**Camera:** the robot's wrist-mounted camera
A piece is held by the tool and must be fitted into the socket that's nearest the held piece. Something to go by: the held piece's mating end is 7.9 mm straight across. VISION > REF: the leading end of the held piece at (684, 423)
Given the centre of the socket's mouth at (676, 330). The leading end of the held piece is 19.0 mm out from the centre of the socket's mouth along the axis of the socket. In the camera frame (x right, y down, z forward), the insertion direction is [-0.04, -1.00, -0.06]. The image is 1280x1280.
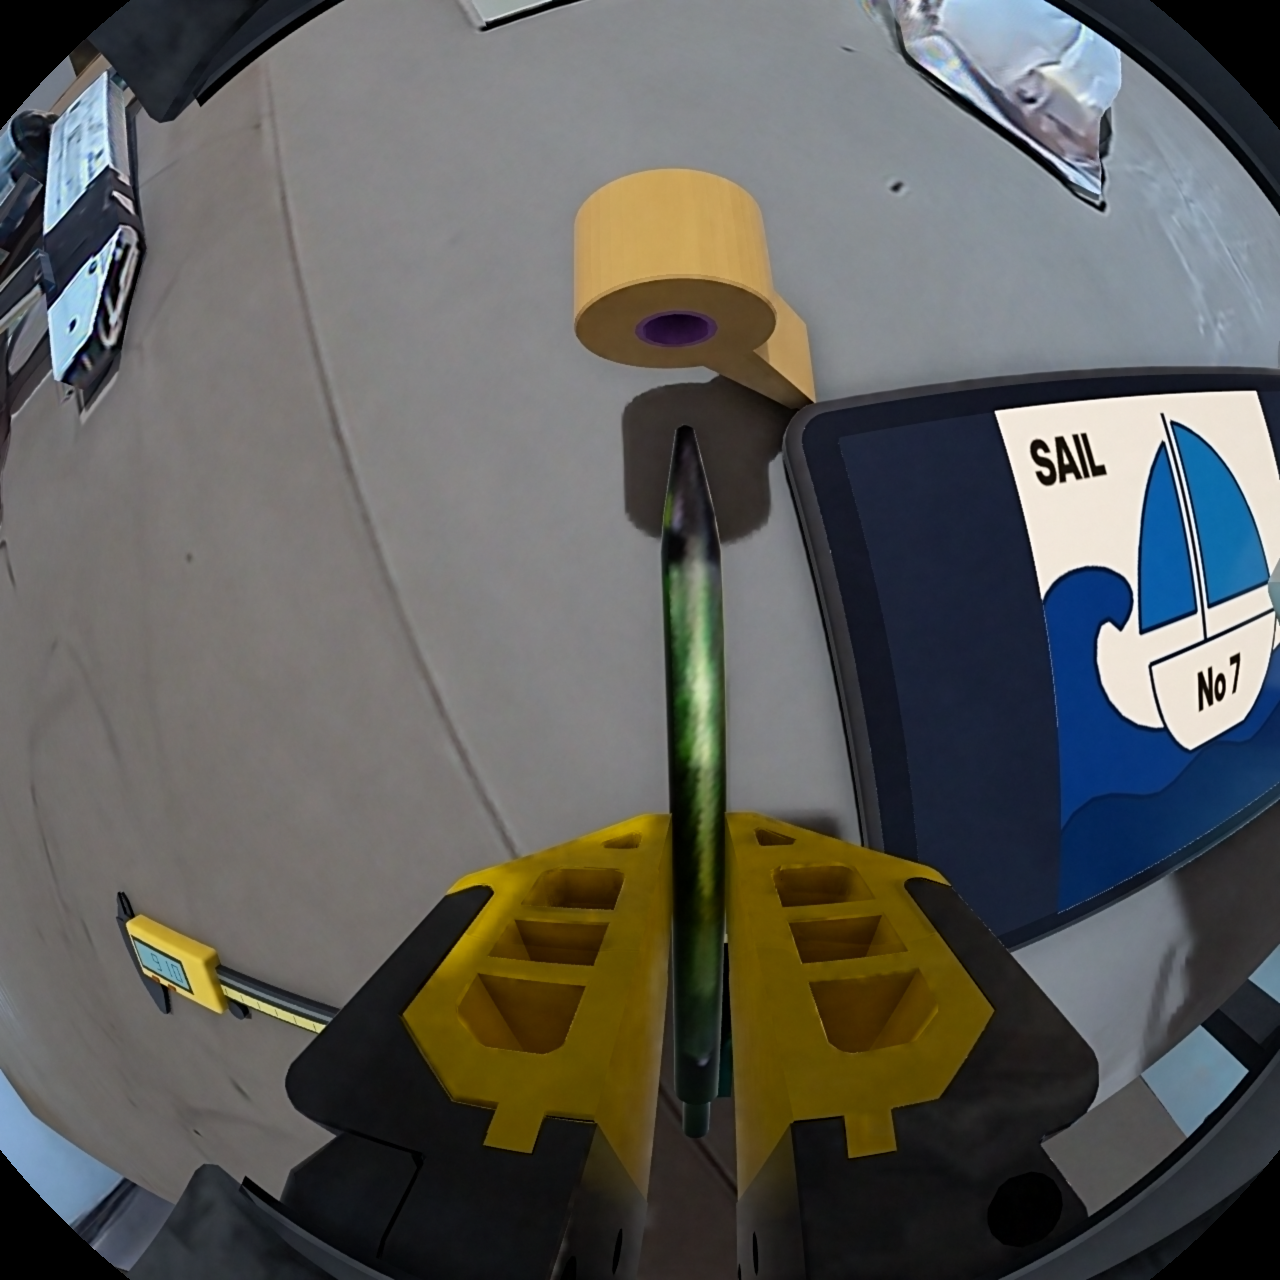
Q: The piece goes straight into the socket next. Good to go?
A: No. Shift the piece 3 mm to the far side. Then slide it straight in.
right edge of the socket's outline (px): (710, 328)
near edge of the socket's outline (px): (675, 314)
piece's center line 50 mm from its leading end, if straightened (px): (696, 735)
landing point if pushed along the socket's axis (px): (677, 321)
